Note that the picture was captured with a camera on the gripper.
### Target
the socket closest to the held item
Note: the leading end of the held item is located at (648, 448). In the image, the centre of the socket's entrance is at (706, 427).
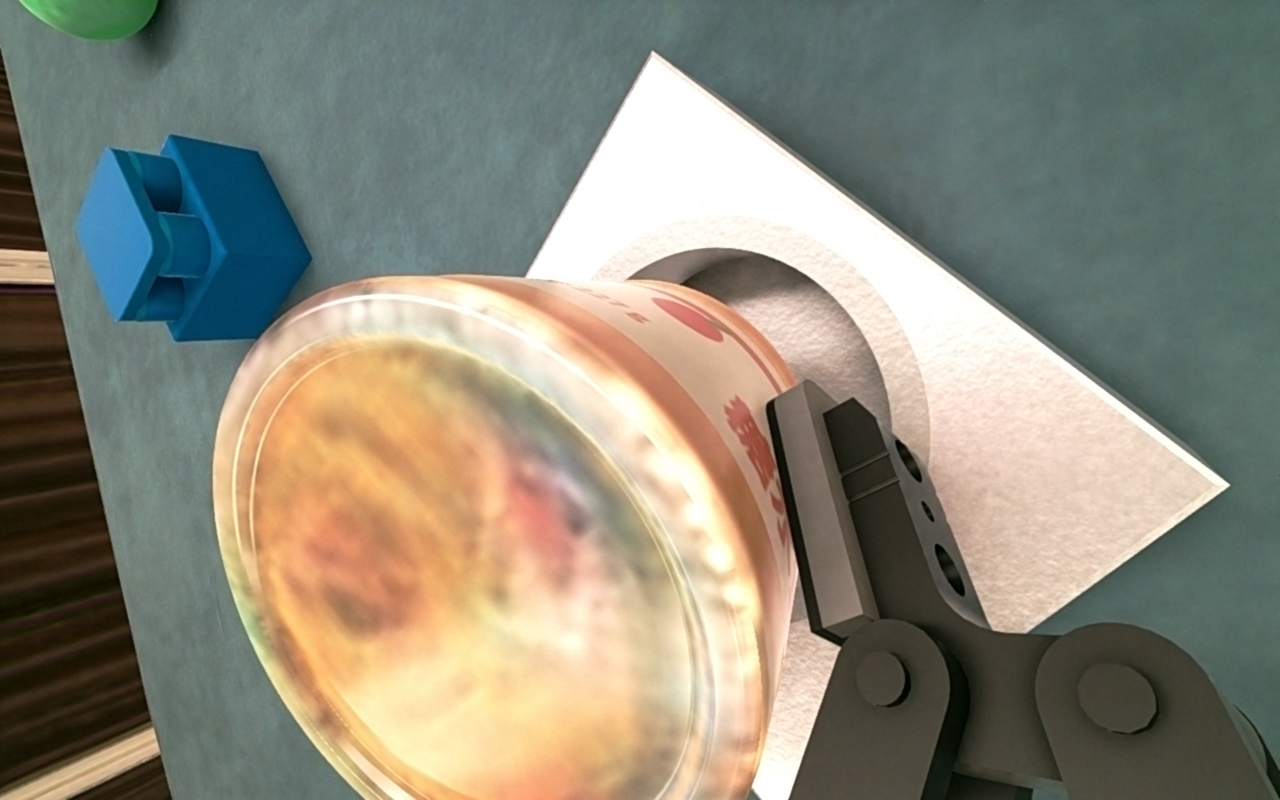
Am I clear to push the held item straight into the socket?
No. Swing the held item's rear end 10° up in the image and 3° farther from the camera, pivoting on its leading end. Shift the held item 5.7 mm closer to the camera. Then guide it straight in.
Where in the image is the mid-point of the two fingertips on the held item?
(624, 506)
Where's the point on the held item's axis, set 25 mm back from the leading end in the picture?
(593, 491)
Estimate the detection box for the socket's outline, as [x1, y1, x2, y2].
[567, 248, 891, 597]
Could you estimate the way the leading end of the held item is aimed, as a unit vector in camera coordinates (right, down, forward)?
[0.42, -0.26, 0.87]
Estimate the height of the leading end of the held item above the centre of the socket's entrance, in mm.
18.9
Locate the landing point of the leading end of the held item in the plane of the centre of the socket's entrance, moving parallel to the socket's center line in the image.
(687, 433)
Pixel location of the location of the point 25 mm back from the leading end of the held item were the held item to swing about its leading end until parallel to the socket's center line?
(580, 472)
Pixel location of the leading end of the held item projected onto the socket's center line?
(669, 440)
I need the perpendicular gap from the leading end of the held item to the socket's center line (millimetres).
5.7
